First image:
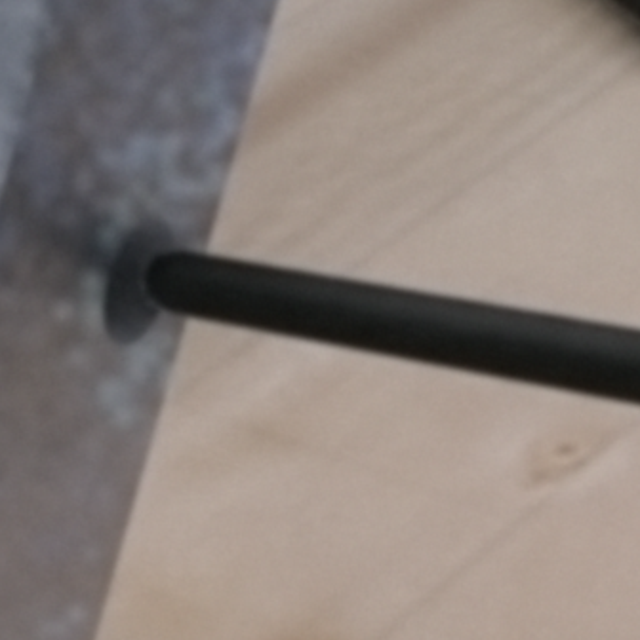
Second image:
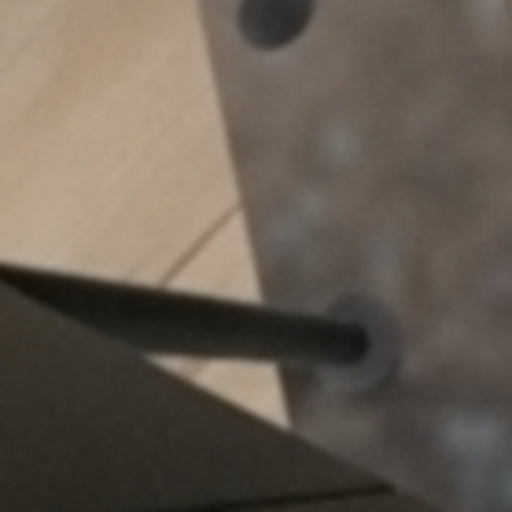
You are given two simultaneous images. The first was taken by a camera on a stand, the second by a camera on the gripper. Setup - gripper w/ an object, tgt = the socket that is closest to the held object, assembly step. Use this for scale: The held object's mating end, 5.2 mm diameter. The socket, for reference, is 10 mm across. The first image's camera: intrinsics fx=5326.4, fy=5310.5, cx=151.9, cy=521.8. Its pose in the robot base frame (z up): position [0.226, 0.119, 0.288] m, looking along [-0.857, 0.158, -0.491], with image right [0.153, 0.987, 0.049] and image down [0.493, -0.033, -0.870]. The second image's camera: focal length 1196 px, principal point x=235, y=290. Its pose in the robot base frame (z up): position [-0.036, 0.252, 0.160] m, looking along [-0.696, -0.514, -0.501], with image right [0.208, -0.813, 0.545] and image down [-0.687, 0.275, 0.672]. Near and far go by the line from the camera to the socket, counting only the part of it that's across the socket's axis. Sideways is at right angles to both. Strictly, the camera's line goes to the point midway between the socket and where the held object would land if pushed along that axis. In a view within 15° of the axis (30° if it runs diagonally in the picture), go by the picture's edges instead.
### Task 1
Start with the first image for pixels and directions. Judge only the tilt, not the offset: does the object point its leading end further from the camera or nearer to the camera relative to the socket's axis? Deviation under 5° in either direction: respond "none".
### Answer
nearer
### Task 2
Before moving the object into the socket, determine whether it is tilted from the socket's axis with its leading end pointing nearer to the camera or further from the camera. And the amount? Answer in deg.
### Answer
6.9° nearer
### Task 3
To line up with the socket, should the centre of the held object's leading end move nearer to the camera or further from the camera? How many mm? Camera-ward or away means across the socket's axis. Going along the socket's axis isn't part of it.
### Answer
0.3 mm further
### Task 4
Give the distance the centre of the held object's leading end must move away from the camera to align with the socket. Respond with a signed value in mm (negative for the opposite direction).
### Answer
0.3
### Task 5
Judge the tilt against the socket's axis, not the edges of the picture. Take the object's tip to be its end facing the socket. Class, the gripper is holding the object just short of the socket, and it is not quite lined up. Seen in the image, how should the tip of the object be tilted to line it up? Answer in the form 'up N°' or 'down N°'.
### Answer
up 7.1°
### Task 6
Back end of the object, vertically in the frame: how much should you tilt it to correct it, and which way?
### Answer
7.1°, down
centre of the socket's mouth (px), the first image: x=139, y=281
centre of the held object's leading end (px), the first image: x=146, y=276
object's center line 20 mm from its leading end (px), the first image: x=401, y=322
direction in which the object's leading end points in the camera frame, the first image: [-0.93, -0.18, 0.33]
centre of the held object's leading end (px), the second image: x=358, y=344
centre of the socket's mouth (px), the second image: x=356, y=341
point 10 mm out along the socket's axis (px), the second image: x=314, y=319
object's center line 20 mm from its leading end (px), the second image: x=248, y=332
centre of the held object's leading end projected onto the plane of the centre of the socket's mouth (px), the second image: x=360, y=345
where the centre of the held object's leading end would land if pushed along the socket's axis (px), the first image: x=139, y=274
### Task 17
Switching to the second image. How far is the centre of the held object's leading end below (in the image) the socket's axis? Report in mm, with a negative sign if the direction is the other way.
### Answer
0.2
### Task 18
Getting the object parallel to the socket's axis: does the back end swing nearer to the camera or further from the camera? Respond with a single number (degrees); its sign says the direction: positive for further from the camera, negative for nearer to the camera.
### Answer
-0.8
